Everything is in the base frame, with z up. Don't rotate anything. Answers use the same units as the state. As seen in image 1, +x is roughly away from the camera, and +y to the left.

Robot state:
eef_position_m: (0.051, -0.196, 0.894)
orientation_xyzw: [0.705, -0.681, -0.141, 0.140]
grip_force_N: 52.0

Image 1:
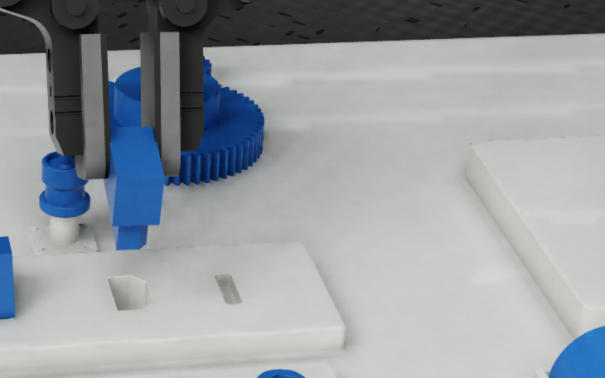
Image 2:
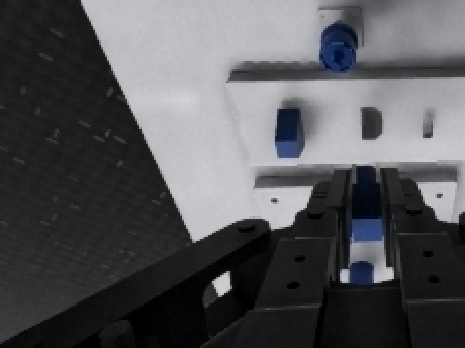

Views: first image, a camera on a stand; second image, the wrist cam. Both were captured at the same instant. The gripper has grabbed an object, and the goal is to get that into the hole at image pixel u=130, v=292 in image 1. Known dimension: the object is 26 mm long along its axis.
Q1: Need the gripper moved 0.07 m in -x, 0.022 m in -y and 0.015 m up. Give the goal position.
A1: (-0.019, -0.218, 0.909)

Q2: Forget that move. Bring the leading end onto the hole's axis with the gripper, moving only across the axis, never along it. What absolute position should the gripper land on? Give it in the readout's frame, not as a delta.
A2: (0.061, -0.199, 0.894)

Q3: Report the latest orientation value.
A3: [0.705, -0.681, -0.141, 0.140]
